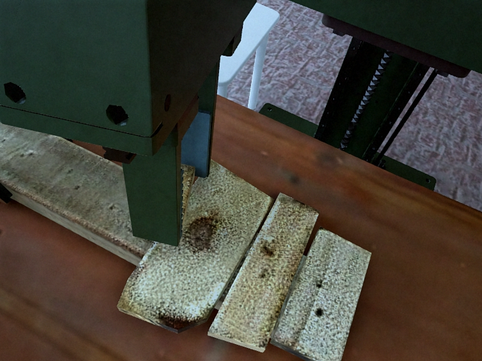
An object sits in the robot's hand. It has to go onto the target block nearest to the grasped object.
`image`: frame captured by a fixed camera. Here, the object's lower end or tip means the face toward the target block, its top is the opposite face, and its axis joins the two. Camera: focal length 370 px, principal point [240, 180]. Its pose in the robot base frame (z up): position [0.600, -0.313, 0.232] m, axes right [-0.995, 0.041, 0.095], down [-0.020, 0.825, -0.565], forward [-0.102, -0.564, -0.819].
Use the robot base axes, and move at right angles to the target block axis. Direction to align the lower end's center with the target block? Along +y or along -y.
+y
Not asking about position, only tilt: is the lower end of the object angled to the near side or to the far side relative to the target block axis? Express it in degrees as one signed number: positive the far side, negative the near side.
-14.3
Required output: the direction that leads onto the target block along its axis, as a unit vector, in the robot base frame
[0.00, 0.00, -1.00]
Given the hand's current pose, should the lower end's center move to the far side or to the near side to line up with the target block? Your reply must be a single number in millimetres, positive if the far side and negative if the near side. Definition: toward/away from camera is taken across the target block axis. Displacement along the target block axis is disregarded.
-19.9
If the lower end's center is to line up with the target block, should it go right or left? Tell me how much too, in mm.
right, 14.9 mm
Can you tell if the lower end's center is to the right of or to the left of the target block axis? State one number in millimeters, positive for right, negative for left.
-14.9
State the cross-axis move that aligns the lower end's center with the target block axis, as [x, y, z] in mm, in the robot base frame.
[-16.4, 18.6, 0.0]
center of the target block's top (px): [202, 239]
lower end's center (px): [174, 201]
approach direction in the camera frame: [-0.10, 0.57, 0.82]
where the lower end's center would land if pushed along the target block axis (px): [175, 210]
